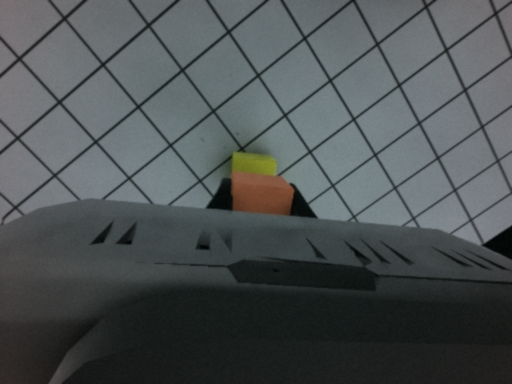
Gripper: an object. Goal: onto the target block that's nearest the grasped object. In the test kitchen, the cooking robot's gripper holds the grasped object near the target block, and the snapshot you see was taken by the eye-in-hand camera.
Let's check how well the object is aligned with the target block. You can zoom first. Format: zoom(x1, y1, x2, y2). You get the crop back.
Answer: zoom(200, 140, 300, 240)
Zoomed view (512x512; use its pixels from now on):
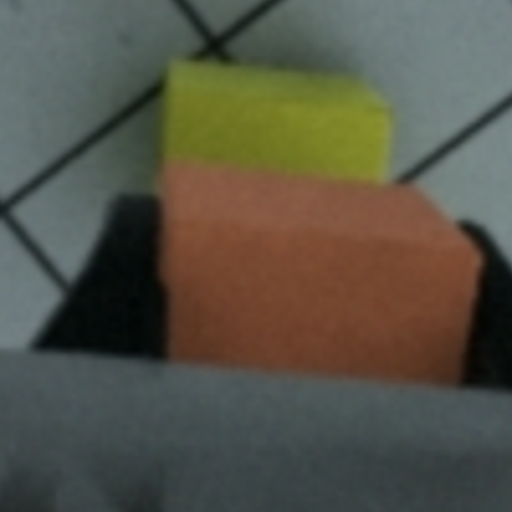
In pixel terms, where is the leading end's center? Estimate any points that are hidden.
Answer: (277, 294)
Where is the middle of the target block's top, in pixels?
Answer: (269, 211)
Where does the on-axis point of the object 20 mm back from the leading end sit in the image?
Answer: (294, 342)
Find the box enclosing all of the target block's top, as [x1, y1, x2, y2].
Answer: [145, 85, 396, 330]
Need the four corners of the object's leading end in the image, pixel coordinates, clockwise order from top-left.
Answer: (161, 156), (423, 185), (385, 422), (134, 401)
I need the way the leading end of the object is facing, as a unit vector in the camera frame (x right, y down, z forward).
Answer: [-0.11, -0.27, 0.96]
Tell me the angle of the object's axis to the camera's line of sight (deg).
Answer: 18 degrees
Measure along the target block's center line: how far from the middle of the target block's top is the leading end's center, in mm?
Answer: Can't tell exactly when looking along the axis: roughly 8 to 30 mm. A look from the side would settle it.
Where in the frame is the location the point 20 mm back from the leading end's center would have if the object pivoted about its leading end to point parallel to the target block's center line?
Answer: (289, 342)
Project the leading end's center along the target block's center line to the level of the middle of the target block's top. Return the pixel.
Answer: (265, 245)
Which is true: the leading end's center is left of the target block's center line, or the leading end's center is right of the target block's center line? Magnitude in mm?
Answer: left, 0.7 mm
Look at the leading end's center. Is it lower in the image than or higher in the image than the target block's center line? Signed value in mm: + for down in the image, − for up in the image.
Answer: 5.2
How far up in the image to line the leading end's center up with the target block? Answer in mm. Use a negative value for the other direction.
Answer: 5.2
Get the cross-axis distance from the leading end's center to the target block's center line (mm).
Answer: 5.3 mm
